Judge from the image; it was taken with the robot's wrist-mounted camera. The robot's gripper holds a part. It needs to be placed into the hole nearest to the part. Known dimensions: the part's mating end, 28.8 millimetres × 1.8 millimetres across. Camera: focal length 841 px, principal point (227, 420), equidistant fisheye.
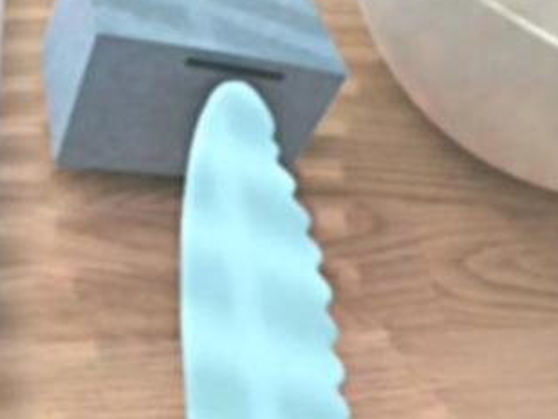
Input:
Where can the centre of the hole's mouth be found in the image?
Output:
(236, 69)
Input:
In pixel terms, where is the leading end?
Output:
(239, 83)
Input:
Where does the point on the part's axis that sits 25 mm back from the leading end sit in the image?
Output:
(241, 153)
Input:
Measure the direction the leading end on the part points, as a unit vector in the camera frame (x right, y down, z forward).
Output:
[-0.02, -0.93, 0.36]
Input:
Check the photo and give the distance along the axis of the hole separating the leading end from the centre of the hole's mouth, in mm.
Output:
5.8
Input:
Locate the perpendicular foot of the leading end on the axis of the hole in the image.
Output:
(241, 82)
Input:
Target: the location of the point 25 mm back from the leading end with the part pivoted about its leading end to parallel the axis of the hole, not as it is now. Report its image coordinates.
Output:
(261, 146)
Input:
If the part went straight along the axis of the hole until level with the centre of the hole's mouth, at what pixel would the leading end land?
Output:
(234, 70)
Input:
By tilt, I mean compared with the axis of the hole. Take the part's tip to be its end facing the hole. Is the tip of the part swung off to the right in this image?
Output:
Yes.
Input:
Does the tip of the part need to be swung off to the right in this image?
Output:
No.
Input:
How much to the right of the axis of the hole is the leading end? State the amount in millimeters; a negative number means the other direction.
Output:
-0.6
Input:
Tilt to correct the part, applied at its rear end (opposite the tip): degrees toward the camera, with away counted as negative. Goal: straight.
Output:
2°
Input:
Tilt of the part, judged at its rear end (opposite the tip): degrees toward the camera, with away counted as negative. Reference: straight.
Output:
-2°
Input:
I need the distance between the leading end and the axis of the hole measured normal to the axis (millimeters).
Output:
0.6
